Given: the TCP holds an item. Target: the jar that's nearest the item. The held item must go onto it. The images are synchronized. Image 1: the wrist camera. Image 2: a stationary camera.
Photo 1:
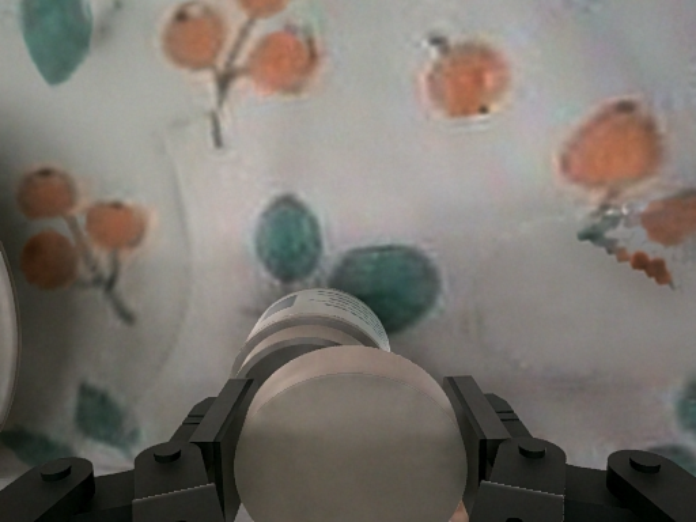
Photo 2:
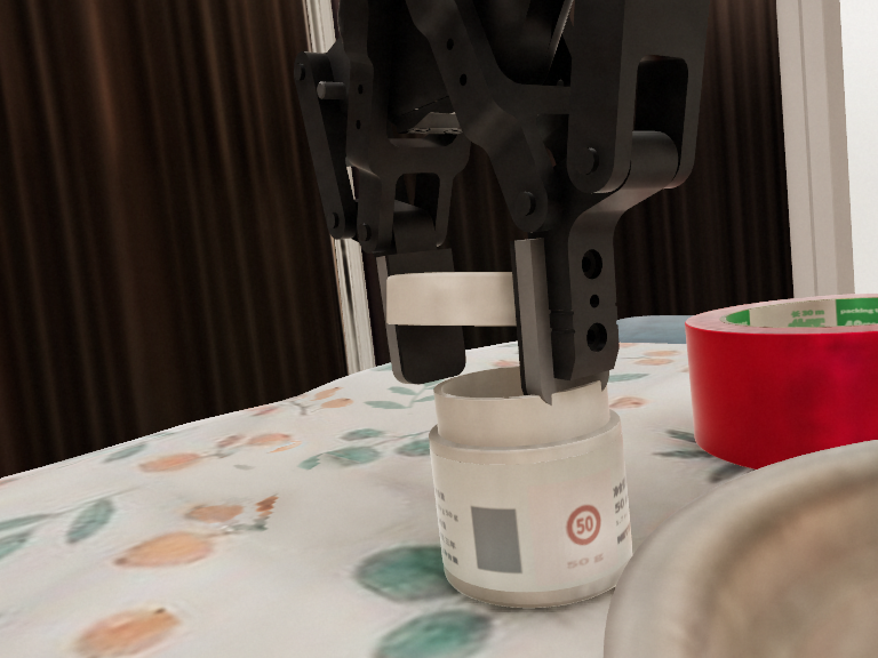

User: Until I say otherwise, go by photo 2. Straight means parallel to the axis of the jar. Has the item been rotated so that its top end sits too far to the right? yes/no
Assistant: yes
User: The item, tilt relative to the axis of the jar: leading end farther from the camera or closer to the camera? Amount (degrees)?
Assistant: 5° closer
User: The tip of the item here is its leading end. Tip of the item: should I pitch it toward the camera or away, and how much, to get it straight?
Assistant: Away, 5°
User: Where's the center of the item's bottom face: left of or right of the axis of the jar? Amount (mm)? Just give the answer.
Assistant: 7 mm left
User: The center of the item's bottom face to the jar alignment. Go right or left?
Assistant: Right
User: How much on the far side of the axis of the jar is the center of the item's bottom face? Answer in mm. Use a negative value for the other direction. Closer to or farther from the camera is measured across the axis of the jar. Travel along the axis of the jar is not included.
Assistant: +9
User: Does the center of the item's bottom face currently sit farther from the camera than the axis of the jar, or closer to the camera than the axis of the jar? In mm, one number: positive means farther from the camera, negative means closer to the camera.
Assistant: +9
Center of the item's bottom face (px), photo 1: (350, 441)
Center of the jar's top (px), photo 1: (308, 415)
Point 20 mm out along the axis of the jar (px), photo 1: (300, 454)
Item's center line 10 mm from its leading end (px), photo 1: (350, 469)
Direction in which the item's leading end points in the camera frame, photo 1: [0.01, -0.31, 0.95]
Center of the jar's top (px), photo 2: (518, 379)
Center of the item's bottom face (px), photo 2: (484, 323)
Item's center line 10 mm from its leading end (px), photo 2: (484, 285)
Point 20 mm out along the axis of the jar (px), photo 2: (510, 300)
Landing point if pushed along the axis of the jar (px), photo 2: (490, 376)
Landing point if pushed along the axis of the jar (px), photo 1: (351, 416)
